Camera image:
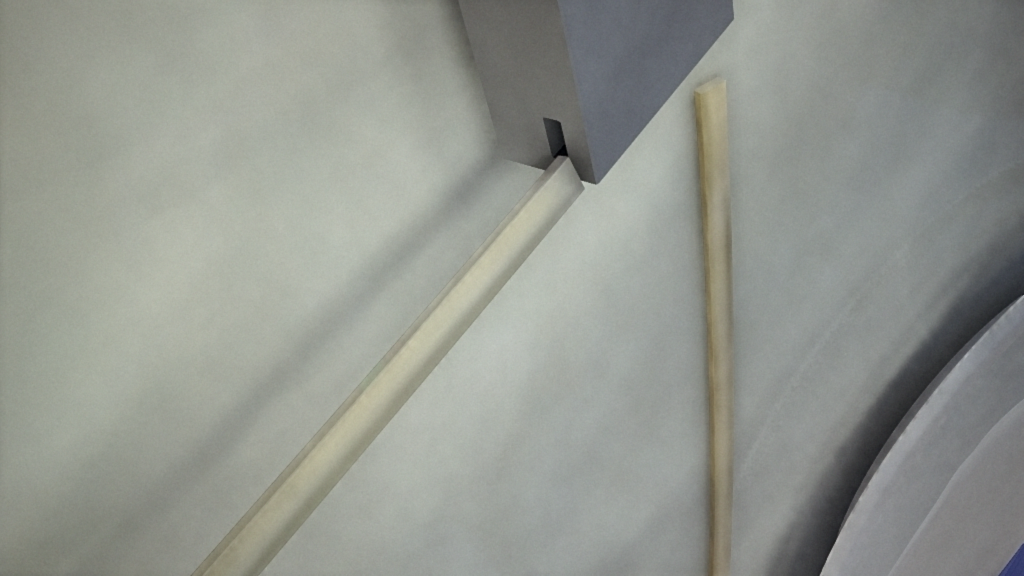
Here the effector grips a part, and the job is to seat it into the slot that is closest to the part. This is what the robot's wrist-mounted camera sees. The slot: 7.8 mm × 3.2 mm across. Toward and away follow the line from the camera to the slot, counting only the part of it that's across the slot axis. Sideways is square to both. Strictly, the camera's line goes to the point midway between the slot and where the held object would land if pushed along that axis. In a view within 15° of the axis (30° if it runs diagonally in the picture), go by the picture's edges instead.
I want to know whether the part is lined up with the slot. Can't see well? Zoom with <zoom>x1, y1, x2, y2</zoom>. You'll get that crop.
<zoom>430, 60, 660, 290</zoom>
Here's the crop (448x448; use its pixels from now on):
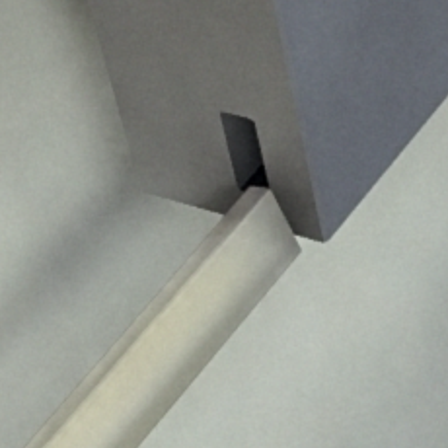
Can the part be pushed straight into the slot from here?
Not yet. Swing the part's rear end 5 deg nearer to the camera, pivoting on its leading end. Twist it 14 deg clockwise, as seen from its rear end. Move the part 5 mm to the left and 2 mm nearer to the camera. Then push it straight in.
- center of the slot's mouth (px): (245, 155)
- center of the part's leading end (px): (276, 218)
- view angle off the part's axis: 59 deg
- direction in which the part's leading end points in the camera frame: [0.59, -0.69, 0.42]
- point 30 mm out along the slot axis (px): (13, 420)
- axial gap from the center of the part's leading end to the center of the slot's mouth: 1 mm
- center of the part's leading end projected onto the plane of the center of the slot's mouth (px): (282, 210)
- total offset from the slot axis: 5 mm
